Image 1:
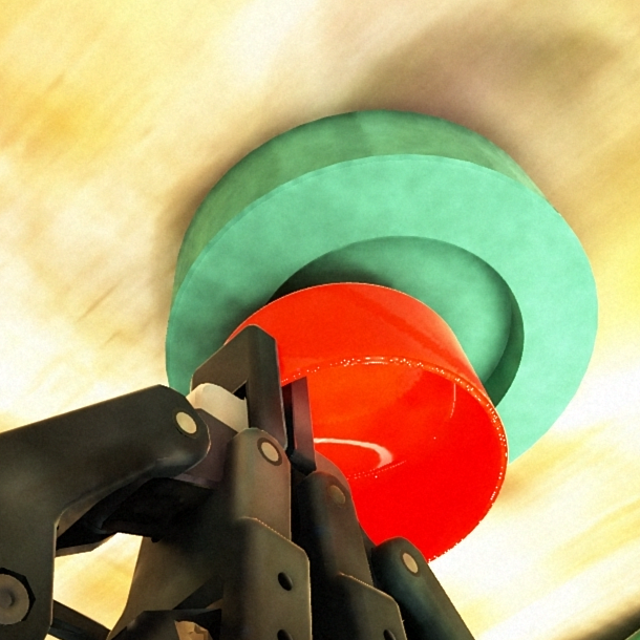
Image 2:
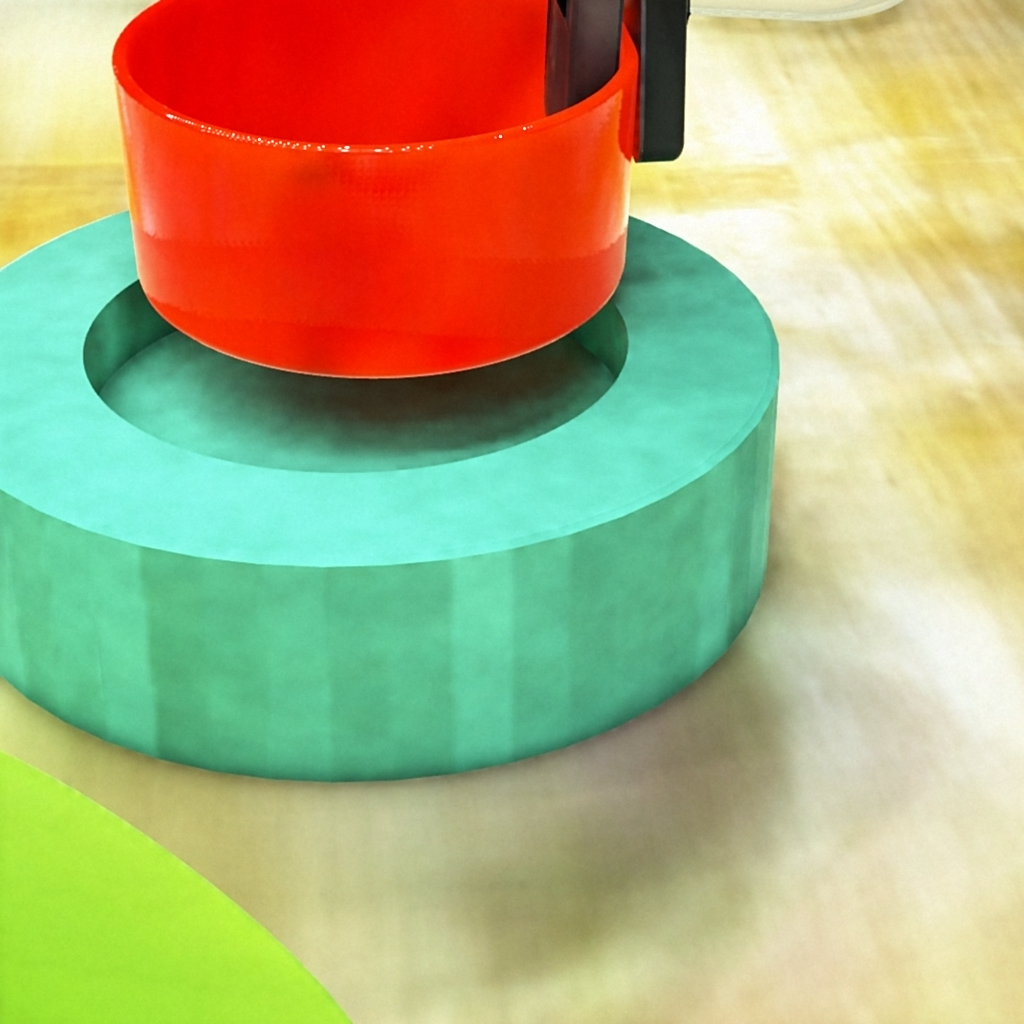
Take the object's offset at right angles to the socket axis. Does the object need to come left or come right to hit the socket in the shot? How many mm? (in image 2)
Left, 4.0 mm

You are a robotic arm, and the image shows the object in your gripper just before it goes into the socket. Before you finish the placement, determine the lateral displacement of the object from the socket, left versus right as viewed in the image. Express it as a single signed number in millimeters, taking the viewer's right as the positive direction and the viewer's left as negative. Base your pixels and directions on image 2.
+4.0 mm

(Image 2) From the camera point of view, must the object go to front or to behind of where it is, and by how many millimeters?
To front, 15.3 mm
